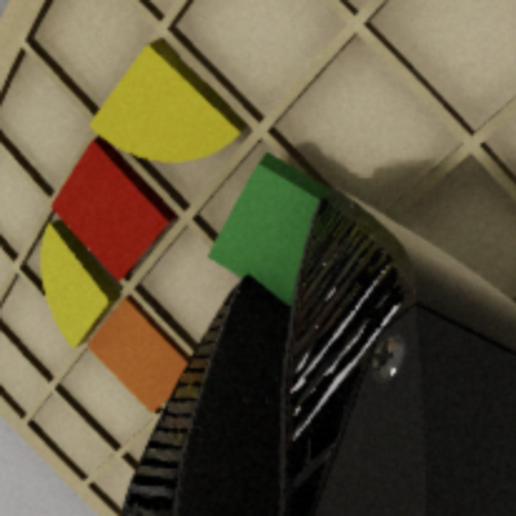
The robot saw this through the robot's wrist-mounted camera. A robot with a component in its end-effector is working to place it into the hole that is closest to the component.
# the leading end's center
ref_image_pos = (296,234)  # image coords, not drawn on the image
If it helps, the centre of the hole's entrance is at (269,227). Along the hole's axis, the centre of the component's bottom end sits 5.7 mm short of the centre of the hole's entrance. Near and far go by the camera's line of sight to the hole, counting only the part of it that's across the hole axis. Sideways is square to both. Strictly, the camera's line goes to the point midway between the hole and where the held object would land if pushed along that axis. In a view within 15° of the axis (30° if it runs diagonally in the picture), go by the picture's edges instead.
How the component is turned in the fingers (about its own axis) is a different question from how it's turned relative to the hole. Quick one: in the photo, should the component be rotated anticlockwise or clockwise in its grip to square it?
It should be rotated clockwise in its grip.
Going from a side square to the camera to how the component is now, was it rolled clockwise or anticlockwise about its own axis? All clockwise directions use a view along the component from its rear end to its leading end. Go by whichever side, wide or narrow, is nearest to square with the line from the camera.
clockwise
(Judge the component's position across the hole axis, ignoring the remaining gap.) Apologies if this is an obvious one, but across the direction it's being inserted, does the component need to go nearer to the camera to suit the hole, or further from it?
further
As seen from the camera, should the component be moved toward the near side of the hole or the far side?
far
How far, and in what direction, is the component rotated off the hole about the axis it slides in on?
11 degrees counterclockwise
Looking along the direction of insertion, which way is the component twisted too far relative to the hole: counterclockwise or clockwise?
counterclockwise
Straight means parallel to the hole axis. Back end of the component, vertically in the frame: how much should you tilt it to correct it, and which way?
11°, up
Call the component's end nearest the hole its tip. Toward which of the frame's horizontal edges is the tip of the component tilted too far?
Toward the top edge
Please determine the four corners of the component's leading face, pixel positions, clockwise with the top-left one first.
(266,150), (387,223), (323,307), (215,243)
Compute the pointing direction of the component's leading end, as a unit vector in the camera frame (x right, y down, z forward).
[0.25, -0.59, 0.77]
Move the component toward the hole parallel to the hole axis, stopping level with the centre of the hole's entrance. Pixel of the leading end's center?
(308,222)
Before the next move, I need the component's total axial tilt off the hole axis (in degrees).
11°
